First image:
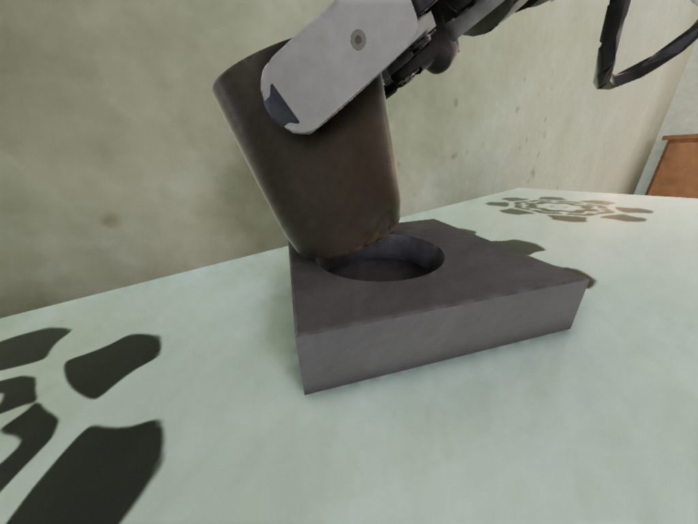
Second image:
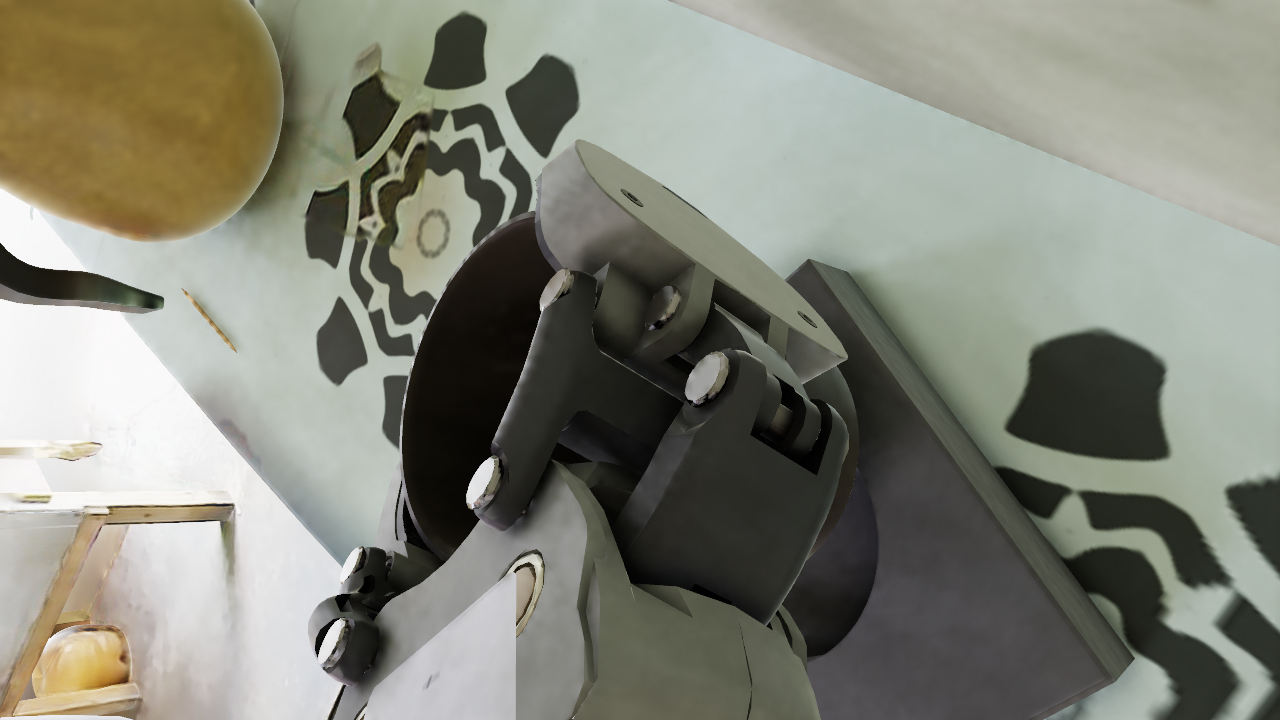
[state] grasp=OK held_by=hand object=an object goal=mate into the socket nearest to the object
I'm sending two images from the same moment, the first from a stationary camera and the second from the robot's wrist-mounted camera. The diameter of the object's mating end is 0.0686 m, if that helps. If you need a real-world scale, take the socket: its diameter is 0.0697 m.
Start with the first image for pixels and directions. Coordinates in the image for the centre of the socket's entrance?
[378, 252]

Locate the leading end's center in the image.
[347, 230]

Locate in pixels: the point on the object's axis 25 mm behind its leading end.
[333, 189]

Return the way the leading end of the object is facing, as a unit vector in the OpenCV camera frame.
[0.29, 0.83, 0.47]

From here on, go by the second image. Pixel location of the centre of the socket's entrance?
[751, 533]

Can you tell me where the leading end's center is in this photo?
[755, 455]

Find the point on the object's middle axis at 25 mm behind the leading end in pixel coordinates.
[687, 436]

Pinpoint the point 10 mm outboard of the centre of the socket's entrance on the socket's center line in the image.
[732, 537]

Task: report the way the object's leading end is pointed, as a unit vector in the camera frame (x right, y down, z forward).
[0.72, 0.25, 0.65]

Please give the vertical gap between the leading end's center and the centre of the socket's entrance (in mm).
9.2

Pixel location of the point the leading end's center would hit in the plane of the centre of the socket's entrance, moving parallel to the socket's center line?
[772, 454]

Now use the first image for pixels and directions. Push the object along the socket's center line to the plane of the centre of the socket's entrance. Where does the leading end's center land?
[347, 245]

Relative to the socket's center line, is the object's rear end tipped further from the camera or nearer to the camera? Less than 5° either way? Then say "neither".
nearer

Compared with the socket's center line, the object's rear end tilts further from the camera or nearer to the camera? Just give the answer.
nearer

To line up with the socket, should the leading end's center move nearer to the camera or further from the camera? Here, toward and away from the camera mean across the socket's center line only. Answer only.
nearer

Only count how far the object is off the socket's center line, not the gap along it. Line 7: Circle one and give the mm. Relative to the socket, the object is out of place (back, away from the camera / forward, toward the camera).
Back, away from the camera, 12.7 mm

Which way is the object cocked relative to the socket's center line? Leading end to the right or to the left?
right

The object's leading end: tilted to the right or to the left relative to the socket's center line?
right
